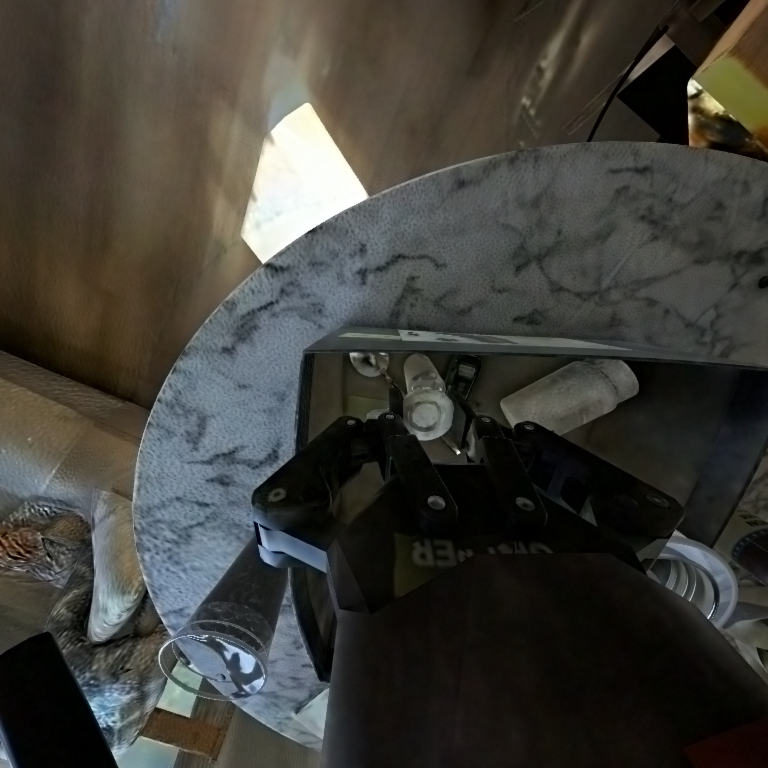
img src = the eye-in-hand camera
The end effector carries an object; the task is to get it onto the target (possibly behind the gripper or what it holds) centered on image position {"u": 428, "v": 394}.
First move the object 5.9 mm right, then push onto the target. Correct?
No. Swing the object's rear end 5° to the near side, pivoting on its leading end. Then make that move, and guide it straight on.
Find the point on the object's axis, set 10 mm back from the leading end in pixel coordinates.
x=425, y=414
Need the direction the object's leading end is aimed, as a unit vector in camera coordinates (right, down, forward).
[-0.01, -0.38, 0.93]
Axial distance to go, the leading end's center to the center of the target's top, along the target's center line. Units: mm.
16.6 mm
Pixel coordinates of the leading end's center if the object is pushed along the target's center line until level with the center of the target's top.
x=420, y=397
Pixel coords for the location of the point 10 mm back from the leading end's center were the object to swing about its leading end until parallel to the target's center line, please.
x=424, y=413
